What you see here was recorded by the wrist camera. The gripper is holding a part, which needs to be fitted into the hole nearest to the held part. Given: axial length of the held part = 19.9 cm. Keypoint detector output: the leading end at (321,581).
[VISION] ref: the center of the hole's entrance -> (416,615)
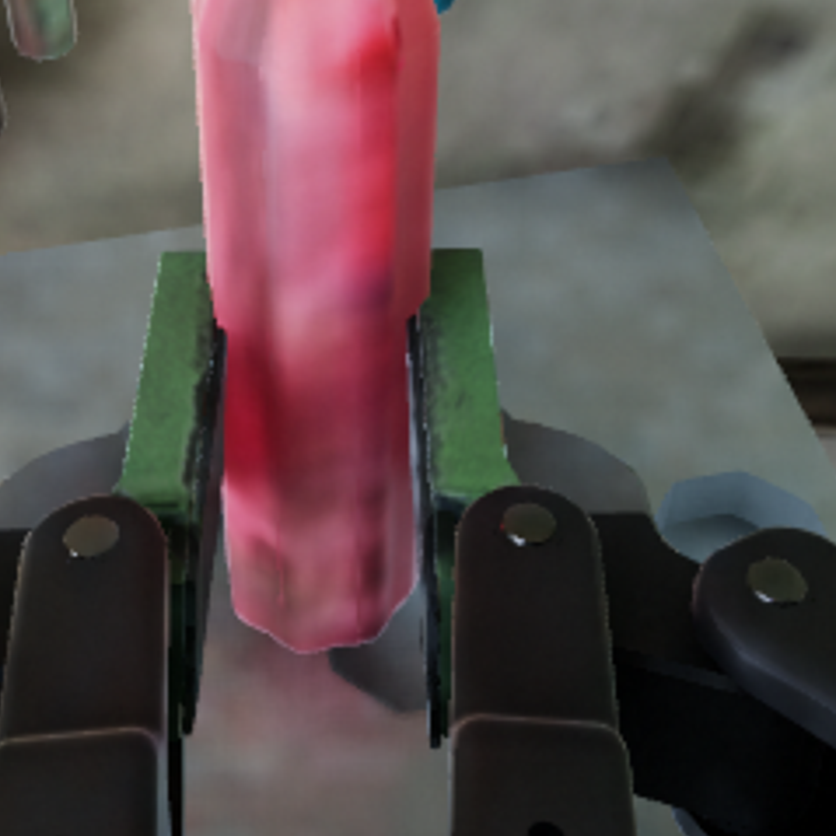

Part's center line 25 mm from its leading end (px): (318,435)
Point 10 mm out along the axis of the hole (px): (417,572)
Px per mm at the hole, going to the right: 7.9
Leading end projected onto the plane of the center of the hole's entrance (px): (323,614)
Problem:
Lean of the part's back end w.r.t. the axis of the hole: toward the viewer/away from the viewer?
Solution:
Away
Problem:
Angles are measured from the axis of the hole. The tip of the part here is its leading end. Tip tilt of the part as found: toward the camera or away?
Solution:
As found, the tip is tilted 8.3° toward the camera.
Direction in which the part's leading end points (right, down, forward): [0.01, 0.86, 0.51]
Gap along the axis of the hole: 7.8 mm
